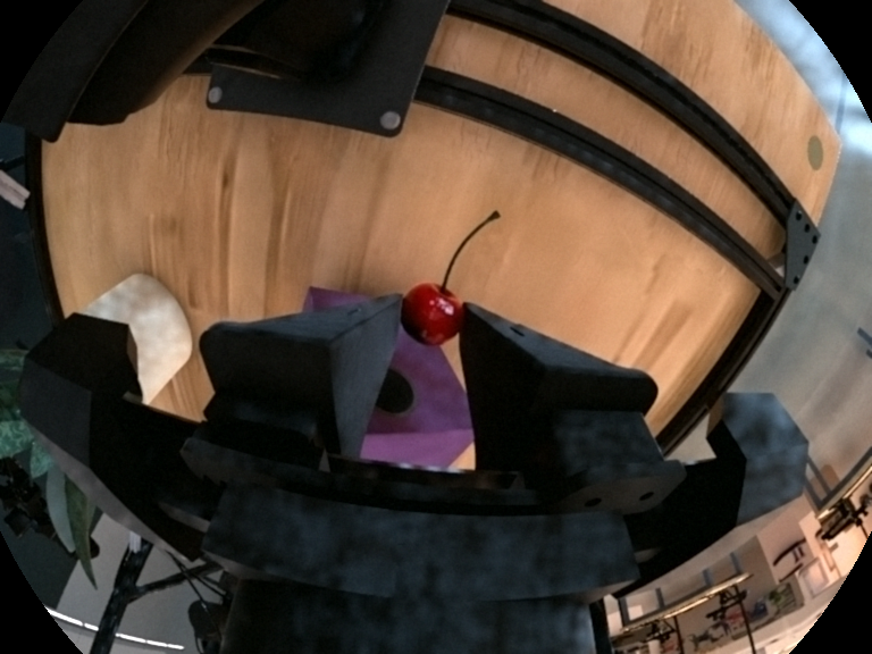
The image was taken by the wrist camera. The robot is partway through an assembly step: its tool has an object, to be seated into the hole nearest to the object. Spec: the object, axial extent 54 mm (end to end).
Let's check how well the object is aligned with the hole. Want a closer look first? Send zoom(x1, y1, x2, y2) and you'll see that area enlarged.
zoom(270, 120, 640, 490)
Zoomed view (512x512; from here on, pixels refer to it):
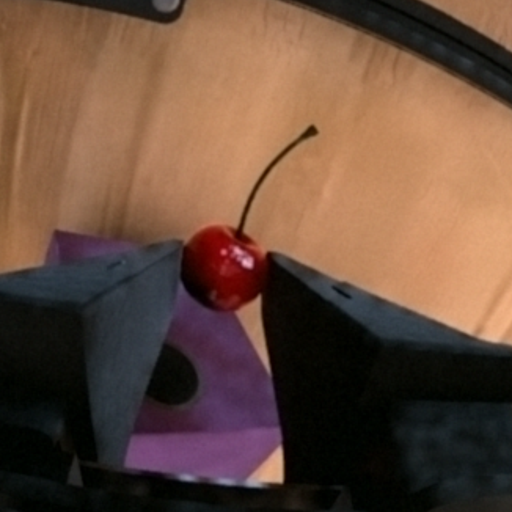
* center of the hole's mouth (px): (163, 371)
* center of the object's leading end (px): (205, 300)
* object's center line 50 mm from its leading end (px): (298, 134)
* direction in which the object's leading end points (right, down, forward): [-0.47, 0.81, 0.35]
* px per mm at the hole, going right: 3.2
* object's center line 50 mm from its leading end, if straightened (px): (300, 137)
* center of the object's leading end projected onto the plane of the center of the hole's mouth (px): (161, 375)
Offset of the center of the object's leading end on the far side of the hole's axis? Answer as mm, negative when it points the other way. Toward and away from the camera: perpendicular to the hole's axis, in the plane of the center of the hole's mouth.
-2.2
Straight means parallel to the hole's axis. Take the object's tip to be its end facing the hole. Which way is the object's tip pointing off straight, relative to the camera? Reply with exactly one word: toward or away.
toward
